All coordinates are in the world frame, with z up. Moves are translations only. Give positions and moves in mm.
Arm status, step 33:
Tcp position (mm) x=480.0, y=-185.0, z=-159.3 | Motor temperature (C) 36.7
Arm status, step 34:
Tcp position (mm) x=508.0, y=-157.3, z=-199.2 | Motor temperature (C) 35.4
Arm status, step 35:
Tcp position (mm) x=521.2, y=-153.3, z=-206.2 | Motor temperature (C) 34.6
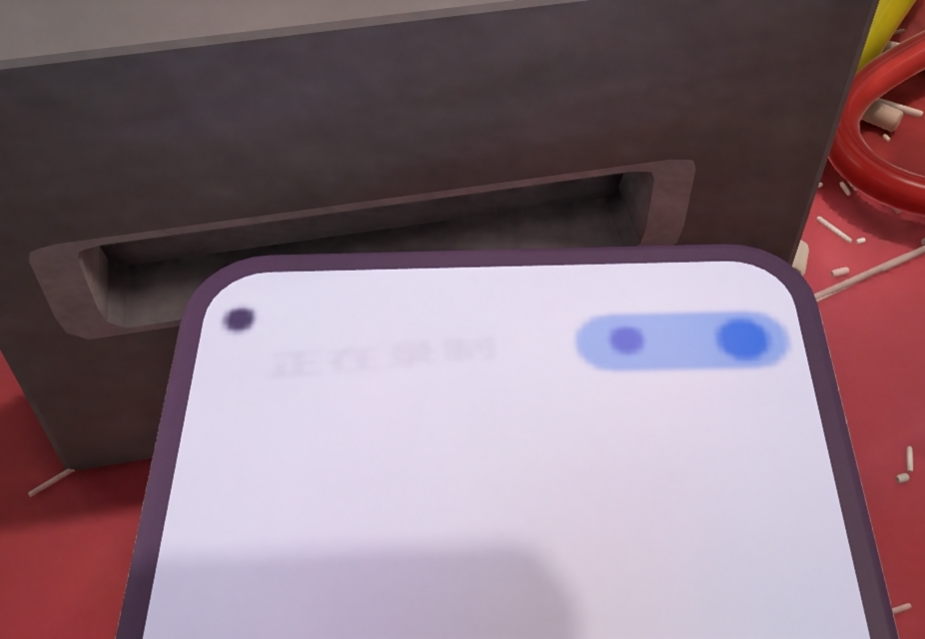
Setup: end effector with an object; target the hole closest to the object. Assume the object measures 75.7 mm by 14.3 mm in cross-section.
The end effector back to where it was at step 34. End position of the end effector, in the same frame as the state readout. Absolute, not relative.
x=508.0, y=-157.3, z=-199.2
